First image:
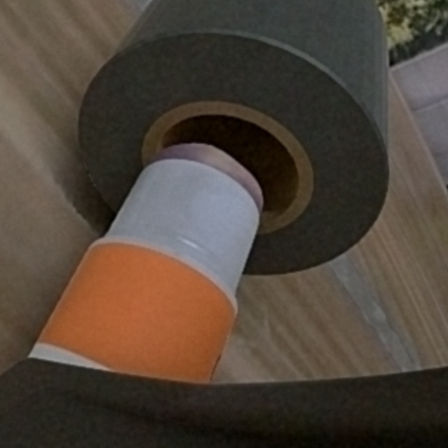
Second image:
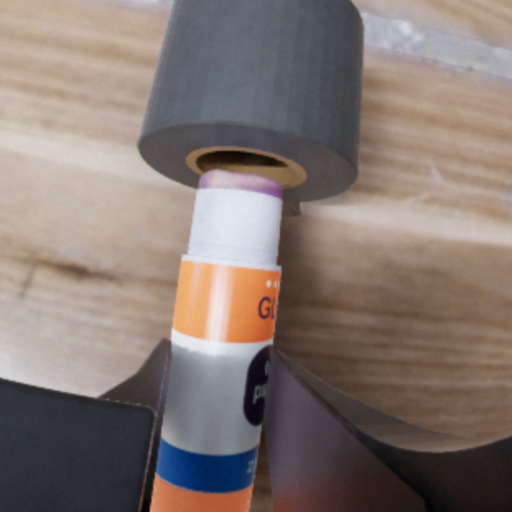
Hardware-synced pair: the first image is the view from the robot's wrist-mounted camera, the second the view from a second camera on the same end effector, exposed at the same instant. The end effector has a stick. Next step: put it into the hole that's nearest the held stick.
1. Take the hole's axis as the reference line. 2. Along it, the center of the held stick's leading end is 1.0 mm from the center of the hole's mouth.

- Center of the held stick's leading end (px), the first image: x=207, y=181
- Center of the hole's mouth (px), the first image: x=225, y=174
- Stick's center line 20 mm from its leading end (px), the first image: x=169, y=265
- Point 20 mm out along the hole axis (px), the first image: x=197, y=253
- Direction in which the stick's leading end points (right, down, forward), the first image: [0.37, -0.70, 0.61]
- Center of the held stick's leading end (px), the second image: x=241, y=177
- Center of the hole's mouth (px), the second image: x=246, y=170
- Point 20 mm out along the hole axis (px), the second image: x=235, y=239
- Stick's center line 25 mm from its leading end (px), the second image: x=231, y=264
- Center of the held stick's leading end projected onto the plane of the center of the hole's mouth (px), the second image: x=242, y=173
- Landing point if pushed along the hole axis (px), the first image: x=208, y=178
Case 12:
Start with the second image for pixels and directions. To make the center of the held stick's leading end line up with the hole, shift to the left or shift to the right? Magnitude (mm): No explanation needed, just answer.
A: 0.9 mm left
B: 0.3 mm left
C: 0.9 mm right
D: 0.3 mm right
C
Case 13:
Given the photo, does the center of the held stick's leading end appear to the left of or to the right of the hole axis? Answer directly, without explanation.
Left
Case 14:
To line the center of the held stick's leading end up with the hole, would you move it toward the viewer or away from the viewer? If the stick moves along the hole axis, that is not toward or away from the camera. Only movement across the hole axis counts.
Toward
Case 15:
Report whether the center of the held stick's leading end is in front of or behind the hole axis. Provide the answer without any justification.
Behind
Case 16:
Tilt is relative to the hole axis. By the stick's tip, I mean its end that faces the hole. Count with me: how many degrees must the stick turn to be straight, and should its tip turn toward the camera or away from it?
8 degrees, away from the camera.
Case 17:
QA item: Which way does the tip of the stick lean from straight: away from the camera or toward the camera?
The tip leans 8° toward the camera.
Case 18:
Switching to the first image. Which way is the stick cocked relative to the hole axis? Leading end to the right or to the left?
Right
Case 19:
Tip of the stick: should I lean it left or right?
Left.
